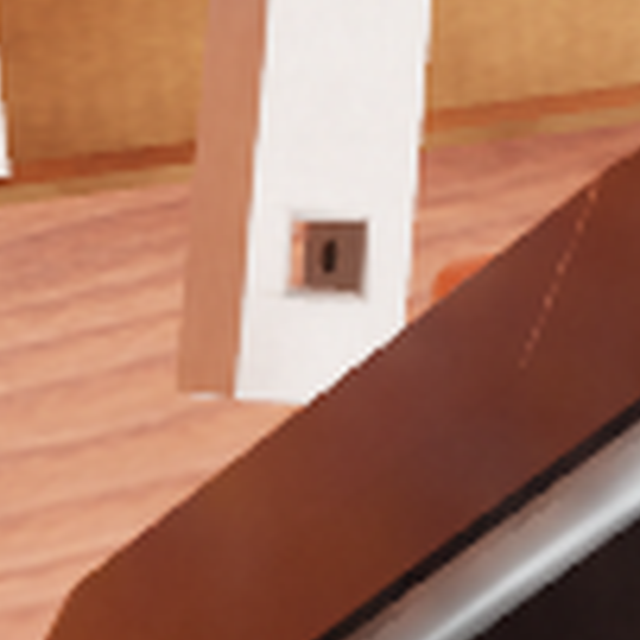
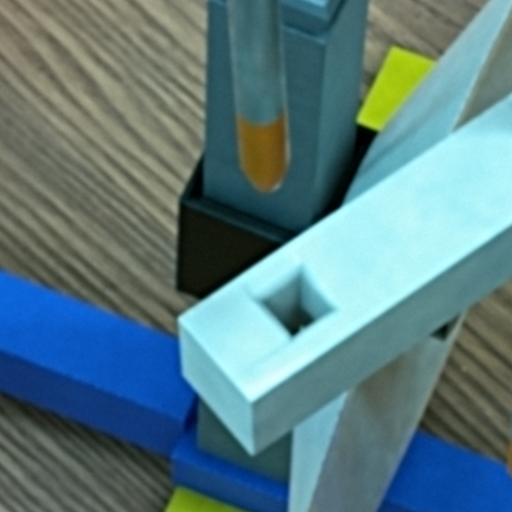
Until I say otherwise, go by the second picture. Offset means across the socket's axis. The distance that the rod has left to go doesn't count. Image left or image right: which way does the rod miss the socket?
Image left
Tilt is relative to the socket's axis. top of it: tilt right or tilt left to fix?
right
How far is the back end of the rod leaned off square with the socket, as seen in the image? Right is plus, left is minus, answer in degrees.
-2°
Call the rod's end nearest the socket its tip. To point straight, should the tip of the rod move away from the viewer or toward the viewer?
away
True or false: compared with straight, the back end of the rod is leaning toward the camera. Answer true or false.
false
